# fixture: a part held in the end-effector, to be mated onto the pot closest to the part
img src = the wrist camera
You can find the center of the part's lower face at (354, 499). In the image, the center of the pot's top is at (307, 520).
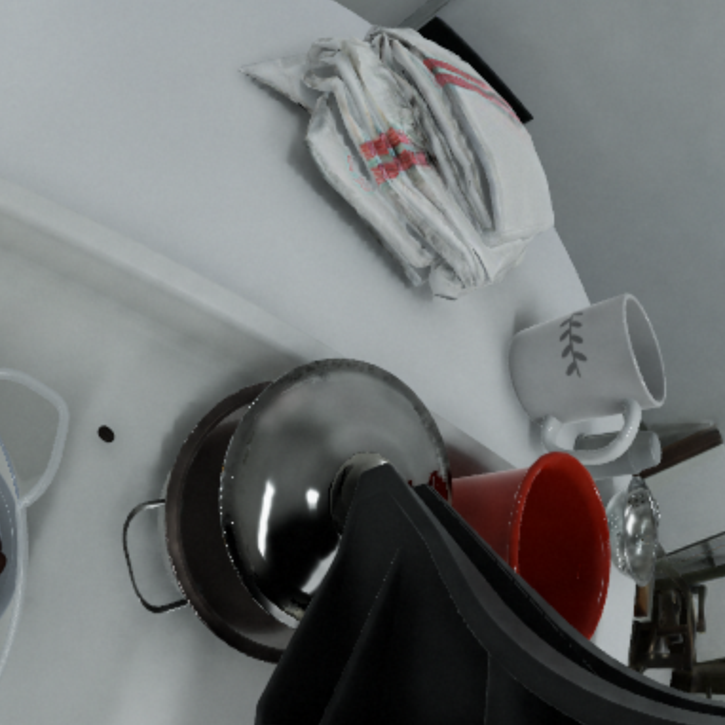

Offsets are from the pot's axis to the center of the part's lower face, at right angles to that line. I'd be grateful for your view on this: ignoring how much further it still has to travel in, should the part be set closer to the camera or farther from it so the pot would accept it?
closer

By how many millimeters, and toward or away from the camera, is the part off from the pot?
10 mm away from the camera.

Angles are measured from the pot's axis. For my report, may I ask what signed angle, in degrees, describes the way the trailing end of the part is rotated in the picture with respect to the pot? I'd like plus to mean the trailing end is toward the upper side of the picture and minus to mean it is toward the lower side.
-7°

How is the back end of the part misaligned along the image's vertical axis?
Tilted down

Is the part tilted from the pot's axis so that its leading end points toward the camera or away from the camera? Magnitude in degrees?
Away, 1 deg

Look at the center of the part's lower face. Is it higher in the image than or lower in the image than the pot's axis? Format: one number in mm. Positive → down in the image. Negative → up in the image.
-5

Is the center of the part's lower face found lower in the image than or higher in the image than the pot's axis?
Higher
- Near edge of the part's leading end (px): (219, 515)
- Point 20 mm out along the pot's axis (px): (341, 517)
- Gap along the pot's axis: 15 mm
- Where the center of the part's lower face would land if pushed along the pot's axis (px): (329, 503)
